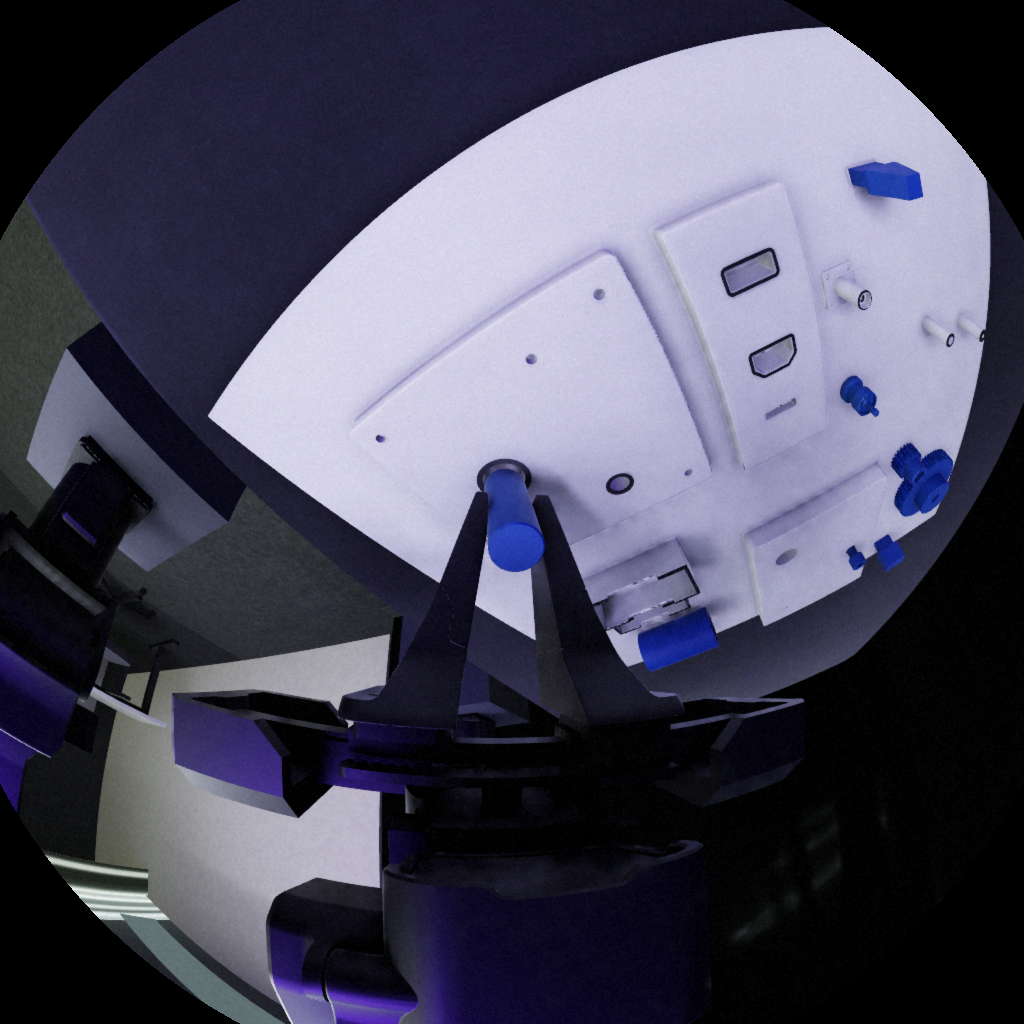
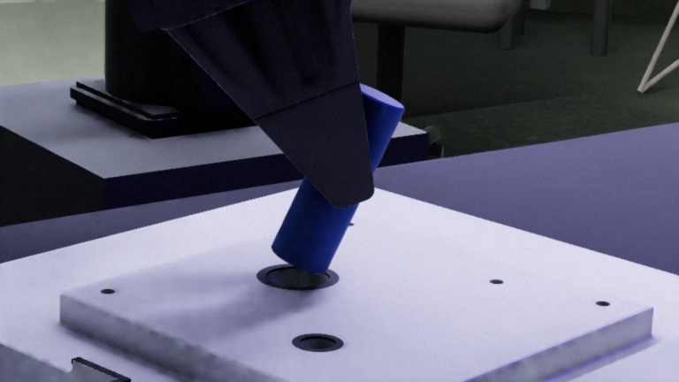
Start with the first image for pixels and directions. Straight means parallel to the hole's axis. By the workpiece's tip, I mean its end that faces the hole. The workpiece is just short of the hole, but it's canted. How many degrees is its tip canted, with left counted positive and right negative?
+3°

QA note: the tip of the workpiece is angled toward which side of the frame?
Left

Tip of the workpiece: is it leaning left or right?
Left.

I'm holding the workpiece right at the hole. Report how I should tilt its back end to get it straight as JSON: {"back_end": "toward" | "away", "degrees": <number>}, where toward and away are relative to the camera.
{"back_end": "away", "degrees": 23}
